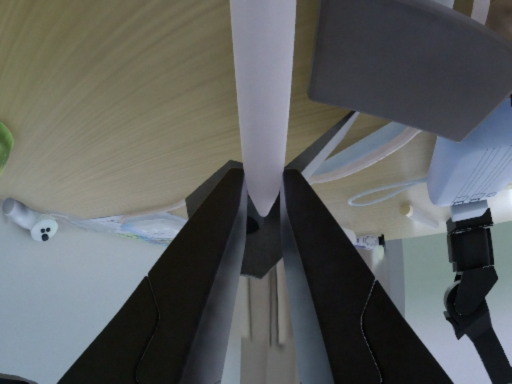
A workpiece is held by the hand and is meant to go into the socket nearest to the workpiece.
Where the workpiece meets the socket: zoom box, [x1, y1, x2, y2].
[200, 130, 320, 250]
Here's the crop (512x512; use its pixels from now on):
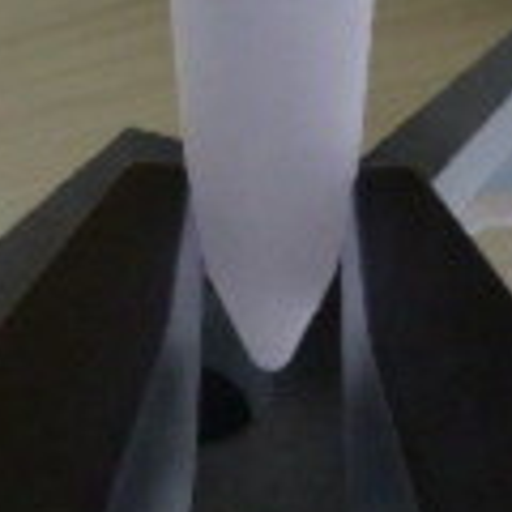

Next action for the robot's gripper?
Tilt the workpiece's rear end 4 deg right and 16 deg down in the image, pivoting on its leading end. Shift the workpiece 5.7 mm left. Then push it straight in.

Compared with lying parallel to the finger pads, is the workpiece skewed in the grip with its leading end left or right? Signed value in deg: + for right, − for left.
-1
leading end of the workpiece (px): (270,352)
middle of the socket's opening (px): (192,365)
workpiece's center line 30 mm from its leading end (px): (272,50)
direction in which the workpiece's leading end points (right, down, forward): [0.02, 0.58, 0.81]
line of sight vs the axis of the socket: 14 deg
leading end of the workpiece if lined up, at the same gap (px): (192,357)
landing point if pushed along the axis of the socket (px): (268,359)
